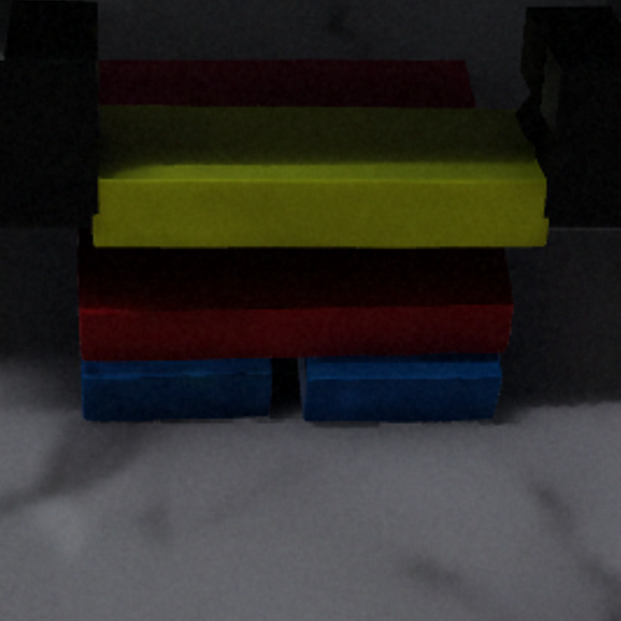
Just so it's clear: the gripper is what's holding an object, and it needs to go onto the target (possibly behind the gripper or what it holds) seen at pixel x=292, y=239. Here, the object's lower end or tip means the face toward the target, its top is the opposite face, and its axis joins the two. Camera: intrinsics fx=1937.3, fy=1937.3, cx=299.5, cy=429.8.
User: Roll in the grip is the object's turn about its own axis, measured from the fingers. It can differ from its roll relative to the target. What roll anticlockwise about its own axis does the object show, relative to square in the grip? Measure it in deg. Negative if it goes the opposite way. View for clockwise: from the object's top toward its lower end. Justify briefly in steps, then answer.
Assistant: Across its lower end, its midline runs from (92, 206) to (528, 207)
Square in the fingers, that would run from (92, 206) to (528, 207)
So it's rolled about 0°
=> 0
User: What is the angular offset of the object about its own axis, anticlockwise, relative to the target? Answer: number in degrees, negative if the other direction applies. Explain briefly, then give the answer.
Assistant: Across its lower end, its midline runs from (92, 206) to (528, 207)
Matched to the target, that would run from (92, 208) to (527, 206)
So it's rolled about 1° clockwise
=> -1
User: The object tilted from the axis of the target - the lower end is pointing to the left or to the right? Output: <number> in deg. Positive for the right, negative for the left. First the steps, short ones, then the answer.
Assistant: Lower end at (312, 207)
10 mm back along its center line: (317, 111)
If it were straight, that would be at (319, 129)
The difference has a component of 3.7 px to the left
At about 10.5 px/mm, that's 3.7 / 10.5 = 0.4 mm
Its top leans asin(0.4 / 10) = 2° that way, so its lower end points to the right
=> 2
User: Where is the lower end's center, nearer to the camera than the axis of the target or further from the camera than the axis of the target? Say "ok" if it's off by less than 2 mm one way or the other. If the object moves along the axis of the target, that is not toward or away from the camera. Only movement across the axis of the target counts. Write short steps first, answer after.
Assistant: Lower end at (312, 207), target at (292, 239)
Gap along the axis ≈ 5.0 mm
Pushed straight on, it lands at (309, 243)
Its miss has a component of 2.6 px nearer to the camera
Scale that way ≈ 6.95 px/mm
Offset = 2.6 / 6.95 = 0.4 mm
=> ok
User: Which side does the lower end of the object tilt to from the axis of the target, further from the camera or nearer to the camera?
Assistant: nearer
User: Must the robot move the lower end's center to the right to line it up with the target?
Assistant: no
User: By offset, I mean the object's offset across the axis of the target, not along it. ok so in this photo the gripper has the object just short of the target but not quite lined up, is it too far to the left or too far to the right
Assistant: too far to the right
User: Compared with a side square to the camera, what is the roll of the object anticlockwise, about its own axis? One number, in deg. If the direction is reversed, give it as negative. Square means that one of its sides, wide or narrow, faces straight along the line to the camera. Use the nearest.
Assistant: 6
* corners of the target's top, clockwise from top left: (74, 175), (490, 170), (519, 305), (75, 314)
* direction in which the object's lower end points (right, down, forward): [-0.04, 0.86, 0.50]
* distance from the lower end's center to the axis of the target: 1.8 mm
